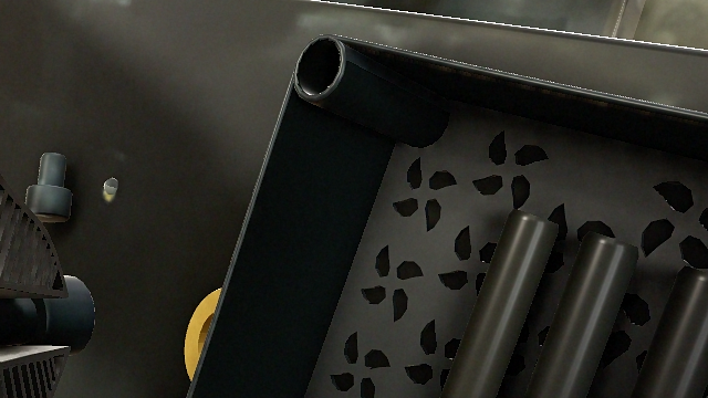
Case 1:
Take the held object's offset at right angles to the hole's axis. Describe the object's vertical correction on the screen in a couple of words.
Move it down
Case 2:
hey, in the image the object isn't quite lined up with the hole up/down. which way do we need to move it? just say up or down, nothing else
down
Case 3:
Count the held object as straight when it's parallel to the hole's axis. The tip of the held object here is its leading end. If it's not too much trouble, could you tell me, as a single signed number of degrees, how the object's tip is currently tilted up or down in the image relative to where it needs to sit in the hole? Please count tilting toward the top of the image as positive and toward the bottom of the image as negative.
+10°
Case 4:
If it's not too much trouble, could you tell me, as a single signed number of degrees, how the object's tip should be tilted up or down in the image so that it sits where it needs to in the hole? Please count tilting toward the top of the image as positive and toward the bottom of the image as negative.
-10°
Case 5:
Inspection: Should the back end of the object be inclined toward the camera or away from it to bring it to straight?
The back end should be inclined 8° away from the camera.
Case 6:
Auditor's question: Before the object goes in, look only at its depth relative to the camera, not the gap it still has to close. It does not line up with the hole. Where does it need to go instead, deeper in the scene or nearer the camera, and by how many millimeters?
Deeper in the scene, 10.1 mm
